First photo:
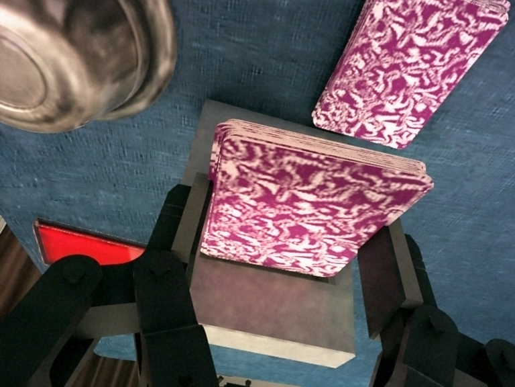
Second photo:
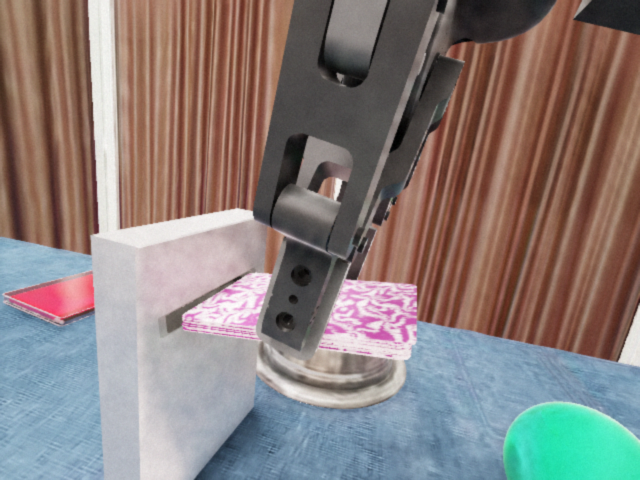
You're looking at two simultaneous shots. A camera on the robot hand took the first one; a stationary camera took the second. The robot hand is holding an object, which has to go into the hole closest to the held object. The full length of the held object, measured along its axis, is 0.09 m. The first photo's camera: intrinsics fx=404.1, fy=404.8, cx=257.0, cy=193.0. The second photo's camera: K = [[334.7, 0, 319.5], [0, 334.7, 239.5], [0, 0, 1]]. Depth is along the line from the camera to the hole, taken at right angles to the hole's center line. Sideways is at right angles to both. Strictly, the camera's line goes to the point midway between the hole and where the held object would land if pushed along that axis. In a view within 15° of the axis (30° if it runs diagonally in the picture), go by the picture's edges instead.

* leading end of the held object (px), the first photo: (264, 260)
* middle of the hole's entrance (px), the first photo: (262, 260)
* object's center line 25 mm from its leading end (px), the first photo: (276, 239)
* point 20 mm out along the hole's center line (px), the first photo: (275, 239)
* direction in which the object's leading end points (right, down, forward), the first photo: [-0.18, 0.47, 0.86]
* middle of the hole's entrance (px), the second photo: (217, 295)
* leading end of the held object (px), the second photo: (219, 296)
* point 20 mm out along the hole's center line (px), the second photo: (254, 306)
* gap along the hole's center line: 0.2 cm
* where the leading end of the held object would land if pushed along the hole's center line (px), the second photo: (217, 295)
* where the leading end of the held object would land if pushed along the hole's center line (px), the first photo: (263, 261)
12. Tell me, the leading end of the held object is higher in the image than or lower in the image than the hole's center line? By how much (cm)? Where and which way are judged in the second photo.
0.0 cm
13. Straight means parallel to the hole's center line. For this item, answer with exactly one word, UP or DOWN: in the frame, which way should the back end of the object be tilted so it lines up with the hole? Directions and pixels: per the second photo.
DOWN
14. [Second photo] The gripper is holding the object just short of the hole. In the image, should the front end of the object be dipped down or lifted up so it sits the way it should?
up
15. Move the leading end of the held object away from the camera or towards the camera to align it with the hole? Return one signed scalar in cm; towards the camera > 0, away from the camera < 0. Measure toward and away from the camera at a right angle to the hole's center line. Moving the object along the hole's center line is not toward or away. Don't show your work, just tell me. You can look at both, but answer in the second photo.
-0.1
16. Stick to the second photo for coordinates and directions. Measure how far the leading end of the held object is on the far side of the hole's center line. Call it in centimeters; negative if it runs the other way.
-0.1
